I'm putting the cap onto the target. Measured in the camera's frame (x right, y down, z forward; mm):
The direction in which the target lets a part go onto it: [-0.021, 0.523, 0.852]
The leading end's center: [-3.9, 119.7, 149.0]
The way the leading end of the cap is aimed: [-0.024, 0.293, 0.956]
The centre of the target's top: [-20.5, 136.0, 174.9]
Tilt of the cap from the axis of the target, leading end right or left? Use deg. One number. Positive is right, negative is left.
-0.2

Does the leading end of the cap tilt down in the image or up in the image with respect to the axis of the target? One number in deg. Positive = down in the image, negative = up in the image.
-14.5

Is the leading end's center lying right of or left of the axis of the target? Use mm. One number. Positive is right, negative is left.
15.9
